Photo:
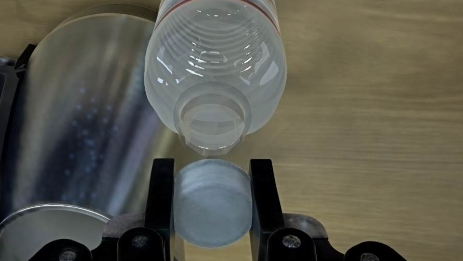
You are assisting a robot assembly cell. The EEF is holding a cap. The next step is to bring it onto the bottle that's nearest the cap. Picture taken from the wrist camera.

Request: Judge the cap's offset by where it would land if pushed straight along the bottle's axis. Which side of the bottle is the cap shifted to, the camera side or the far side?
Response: The far side, 4.3 mm.

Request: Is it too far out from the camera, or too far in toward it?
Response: Too far out from the camera, 4.3 mm.

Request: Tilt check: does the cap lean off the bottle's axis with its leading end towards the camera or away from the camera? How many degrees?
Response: 4° away

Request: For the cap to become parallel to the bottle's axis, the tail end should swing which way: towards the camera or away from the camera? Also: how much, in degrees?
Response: 4° away
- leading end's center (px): (211, 195)
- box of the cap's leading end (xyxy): [167, 158, 254, 229]
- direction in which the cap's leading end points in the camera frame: [0.04, -0.55, 0.84]
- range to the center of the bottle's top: 19.8 cm

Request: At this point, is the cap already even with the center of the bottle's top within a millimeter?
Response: no
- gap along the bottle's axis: 30.9 mm
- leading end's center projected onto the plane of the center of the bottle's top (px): (213, 143)
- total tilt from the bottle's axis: 5°
